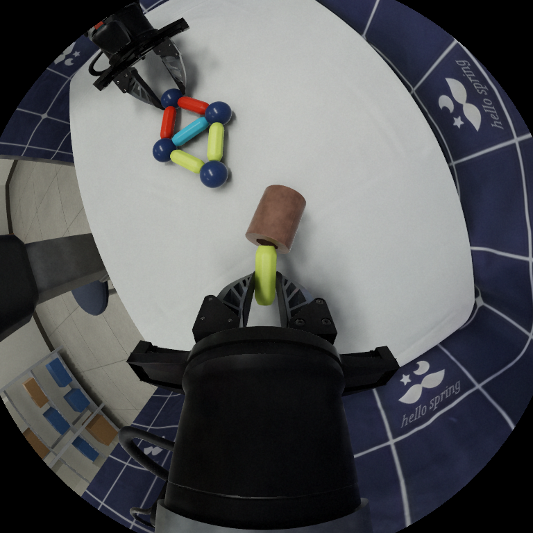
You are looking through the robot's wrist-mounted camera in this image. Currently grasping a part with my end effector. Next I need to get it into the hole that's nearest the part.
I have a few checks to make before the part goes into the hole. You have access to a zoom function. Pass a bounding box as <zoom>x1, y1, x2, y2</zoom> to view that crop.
<zoom>190, 200, 310, 320</zoom>
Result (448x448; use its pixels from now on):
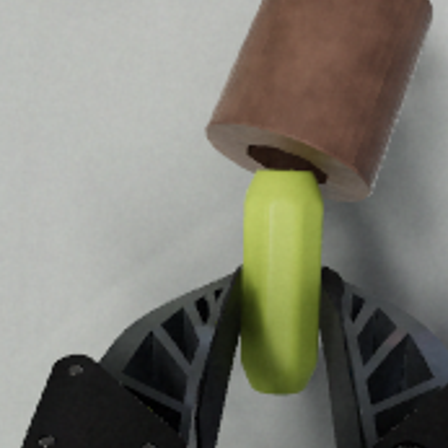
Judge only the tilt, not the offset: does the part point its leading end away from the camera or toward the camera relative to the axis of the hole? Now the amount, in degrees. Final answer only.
toward, 16°
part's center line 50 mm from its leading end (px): [278, 379]
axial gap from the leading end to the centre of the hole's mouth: 2.7 mm
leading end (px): [284, 170]
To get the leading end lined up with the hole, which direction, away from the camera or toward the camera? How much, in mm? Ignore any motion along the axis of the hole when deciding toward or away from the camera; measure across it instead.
Hard to tell from this view: somewhere between 3.0 mm toward and 7.0 mm away. I'd look again from closer, or from another side.
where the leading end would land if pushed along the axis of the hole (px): [288, 160]
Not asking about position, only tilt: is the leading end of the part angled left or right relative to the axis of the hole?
left
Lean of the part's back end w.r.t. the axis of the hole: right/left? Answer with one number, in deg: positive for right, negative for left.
20
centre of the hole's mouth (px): [286, 164]
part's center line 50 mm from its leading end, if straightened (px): [205, 373]
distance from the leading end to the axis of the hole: 4.5 mm
